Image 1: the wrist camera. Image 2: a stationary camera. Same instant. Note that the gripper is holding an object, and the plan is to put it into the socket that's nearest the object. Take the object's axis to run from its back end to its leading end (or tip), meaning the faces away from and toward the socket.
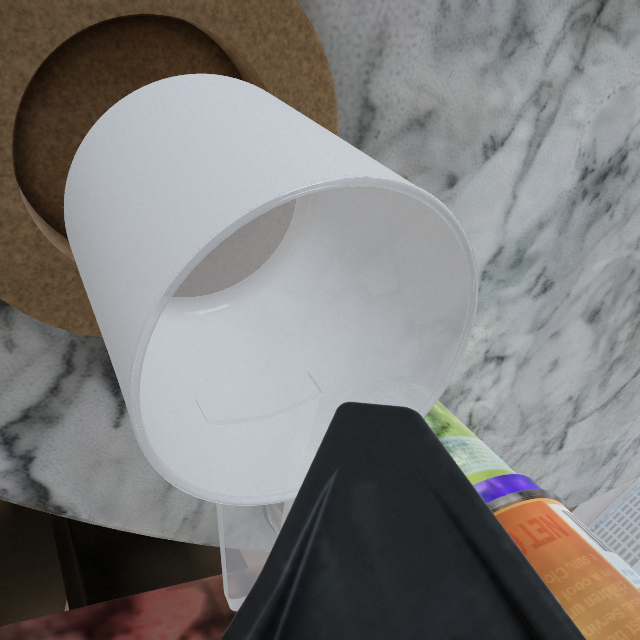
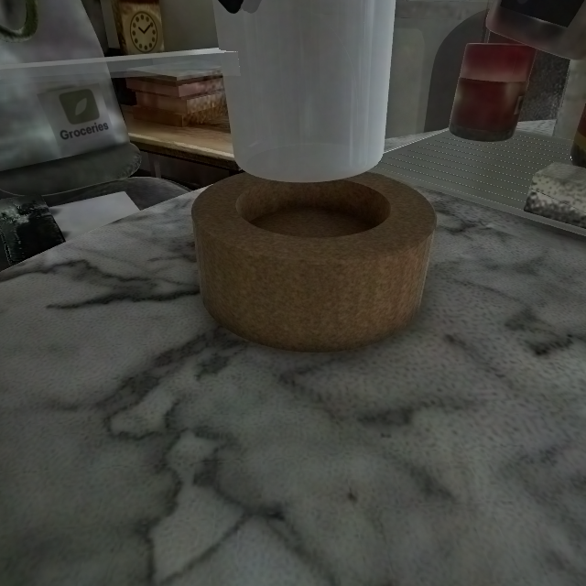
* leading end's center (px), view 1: (198, 203)
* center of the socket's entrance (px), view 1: (161, 163)
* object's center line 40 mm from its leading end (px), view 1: (295, 329)
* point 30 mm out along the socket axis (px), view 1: (219, 222)
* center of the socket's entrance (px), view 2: (313, 203)
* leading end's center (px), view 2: (308, 161)
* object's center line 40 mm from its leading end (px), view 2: (305, 6)
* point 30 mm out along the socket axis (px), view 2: (317, 105)
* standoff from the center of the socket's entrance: 14.7 mm
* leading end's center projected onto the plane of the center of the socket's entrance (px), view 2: (307, 206)
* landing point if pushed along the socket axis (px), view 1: (173, 177)
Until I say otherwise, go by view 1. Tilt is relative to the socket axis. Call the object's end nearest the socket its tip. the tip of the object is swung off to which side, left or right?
right
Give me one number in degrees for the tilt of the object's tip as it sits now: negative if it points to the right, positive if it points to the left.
-2°
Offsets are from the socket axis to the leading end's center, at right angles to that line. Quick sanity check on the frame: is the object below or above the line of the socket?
Below
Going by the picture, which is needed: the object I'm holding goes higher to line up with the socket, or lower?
higher
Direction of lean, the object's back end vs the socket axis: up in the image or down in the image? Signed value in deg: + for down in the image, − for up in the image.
2
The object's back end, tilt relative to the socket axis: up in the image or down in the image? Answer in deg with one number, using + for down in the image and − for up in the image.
2
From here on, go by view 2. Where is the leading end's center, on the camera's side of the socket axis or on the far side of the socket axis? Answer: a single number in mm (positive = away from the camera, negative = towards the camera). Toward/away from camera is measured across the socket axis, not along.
-2.9
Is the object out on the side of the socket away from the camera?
No
